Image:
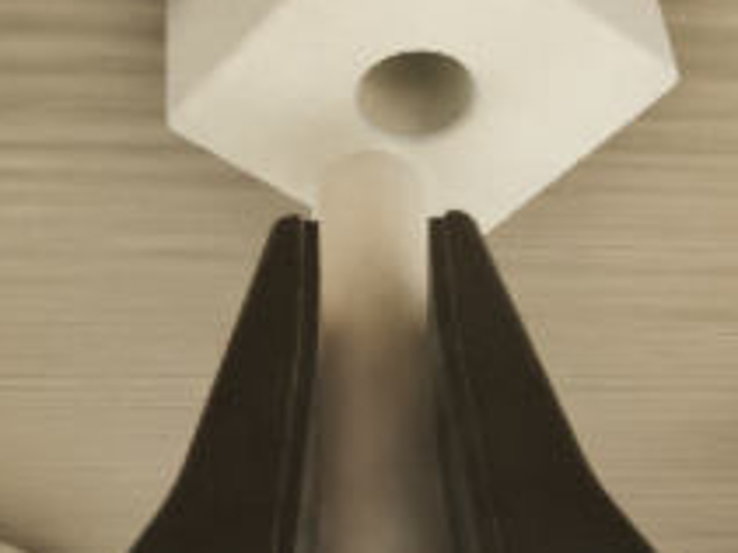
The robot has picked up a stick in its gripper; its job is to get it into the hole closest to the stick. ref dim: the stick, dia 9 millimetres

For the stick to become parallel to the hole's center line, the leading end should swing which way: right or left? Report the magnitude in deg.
2.0° left
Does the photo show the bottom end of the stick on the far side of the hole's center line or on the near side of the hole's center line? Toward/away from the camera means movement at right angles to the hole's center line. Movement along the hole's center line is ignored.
Far side
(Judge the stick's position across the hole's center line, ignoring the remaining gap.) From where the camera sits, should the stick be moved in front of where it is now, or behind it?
in front
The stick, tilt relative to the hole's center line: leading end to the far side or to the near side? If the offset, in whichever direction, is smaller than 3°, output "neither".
Far side
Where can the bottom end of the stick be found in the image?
(370, 197)
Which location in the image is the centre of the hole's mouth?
(415, 101)
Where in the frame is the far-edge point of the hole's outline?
(420, 145)
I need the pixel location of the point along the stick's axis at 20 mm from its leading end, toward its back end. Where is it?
(376, 354)
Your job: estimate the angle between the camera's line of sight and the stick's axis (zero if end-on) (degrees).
32.6
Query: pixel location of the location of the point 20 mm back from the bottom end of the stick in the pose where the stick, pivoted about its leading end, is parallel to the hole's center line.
(392, 398)
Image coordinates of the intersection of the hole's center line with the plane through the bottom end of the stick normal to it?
(423, 152)
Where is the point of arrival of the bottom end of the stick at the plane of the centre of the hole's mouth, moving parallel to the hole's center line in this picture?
(364, 146)
